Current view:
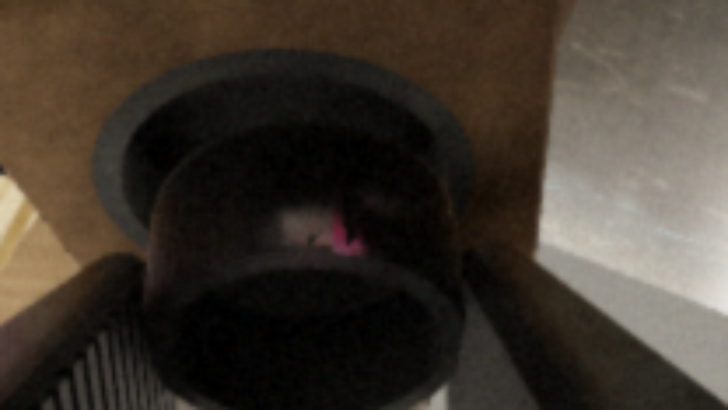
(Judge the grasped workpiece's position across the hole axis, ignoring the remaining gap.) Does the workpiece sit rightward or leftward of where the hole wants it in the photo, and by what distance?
Rightward, 2.2 mm

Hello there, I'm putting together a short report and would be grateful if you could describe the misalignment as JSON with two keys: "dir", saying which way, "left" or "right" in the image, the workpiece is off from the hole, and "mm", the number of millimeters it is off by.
{"dir": "right", "mm": 2.2}

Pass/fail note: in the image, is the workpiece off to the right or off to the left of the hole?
Off to the right

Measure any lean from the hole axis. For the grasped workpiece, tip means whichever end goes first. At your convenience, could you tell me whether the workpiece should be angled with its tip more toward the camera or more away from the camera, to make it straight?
Toward

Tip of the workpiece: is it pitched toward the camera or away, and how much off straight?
Away, 6°

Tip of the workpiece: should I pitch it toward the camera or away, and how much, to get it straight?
Toward, 6°

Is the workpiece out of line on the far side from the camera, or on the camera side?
On the far side from the camera, 1.8 mm.
